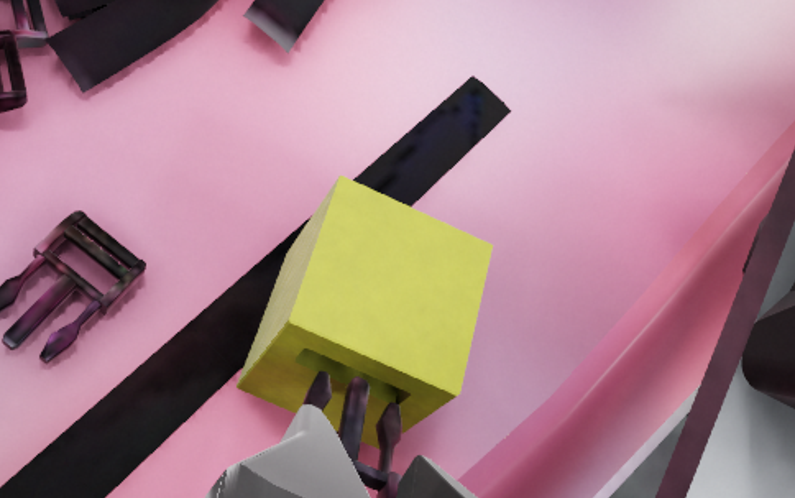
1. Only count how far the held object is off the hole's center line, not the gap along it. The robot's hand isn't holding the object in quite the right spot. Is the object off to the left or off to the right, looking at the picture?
It's off to the right.
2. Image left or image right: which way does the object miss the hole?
Image right
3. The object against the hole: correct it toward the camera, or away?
away
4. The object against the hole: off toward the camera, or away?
toward the camera
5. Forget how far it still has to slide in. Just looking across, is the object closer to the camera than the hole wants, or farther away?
closer
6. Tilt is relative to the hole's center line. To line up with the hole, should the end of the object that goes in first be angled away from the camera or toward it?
toward
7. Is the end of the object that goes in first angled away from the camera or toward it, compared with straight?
away
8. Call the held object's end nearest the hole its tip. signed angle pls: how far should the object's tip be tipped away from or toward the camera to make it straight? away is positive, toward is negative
-16.1°
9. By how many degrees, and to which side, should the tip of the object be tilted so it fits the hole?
4.4° to the right
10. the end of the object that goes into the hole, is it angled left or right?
left
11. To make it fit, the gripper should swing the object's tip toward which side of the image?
Right
